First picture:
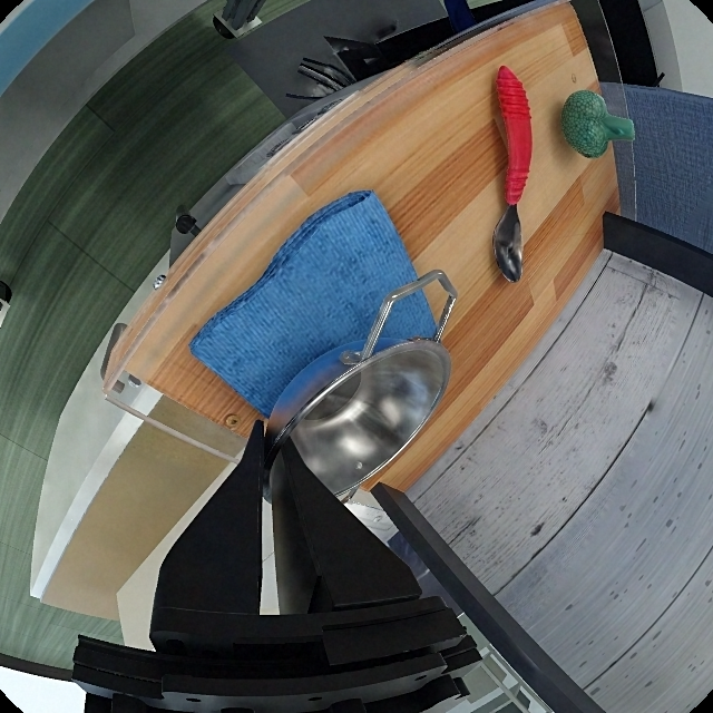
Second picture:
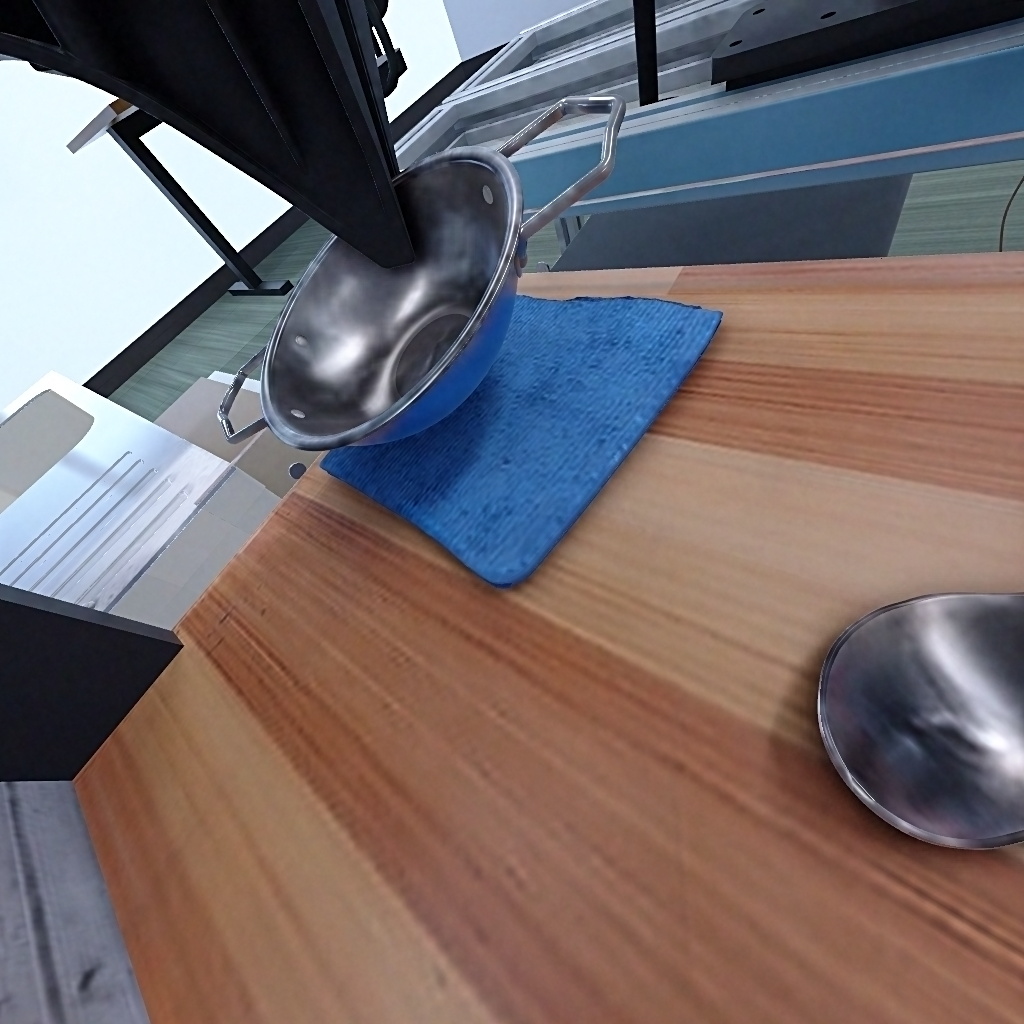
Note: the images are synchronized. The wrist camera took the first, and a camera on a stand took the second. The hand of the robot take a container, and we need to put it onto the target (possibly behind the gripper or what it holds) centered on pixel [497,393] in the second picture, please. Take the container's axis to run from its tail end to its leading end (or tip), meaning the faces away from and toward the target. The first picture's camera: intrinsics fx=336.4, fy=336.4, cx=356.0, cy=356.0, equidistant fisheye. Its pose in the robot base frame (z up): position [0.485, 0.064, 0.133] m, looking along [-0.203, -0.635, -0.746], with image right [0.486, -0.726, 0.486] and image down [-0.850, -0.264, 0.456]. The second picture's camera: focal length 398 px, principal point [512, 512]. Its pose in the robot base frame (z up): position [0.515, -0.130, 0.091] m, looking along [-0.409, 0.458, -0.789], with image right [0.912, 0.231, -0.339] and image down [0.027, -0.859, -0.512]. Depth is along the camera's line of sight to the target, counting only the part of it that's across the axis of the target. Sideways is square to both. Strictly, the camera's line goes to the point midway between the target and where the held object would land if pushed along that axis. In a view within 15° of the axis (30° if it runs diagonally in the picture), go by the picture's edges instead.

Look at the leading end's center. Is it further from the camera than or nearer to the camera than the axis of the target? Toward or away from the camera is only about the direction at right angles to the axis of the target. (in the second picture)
further
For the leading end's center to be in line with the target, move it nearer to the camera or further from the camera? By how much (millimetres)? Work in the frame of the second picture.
15 mm nearer
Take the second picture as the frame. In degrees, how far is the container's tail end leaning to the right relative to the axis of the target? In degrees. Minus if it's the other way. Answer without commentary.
-12.7
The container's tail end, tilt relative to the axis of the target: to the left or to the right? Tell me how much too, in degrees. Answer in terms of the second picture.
12.7° left
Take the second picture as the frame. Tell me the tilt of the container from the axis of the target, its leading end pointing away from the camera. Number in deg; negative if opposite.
6.4
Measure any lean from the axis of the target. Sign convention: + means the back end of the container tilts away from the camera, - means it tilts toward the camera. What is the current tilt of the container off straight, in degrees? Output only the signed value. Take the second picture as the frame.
-6.4
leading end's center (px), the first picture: [329, 392]
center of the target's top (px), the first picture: [343, 345]
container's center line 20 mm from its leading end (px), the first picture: [354, 422]
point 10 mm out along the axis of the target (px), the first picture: [352, 355]
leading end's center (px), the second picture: [435, 358]
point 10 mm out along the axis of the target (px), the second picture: [485, 369]
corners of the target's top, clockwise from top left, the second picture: [486, 284], [727, 304], [517, 601], [314, 463]
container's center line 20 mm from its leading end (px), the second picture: [392, 316]
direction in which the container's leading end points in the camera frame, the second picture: [0.48, 0.31, 0.82]
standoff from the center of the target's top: 14 mm
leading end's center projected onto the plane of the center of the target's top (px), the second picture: [453, 389]
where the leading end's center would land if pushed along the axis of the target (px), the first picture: [317, 376]
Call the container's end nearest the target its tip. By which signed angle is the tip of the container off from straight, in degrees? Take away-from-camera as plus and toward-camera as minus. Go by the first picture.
-14.1°
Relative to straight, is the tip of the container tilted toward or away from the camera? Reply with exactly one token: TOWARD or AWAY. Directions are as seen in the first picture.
TOWARD
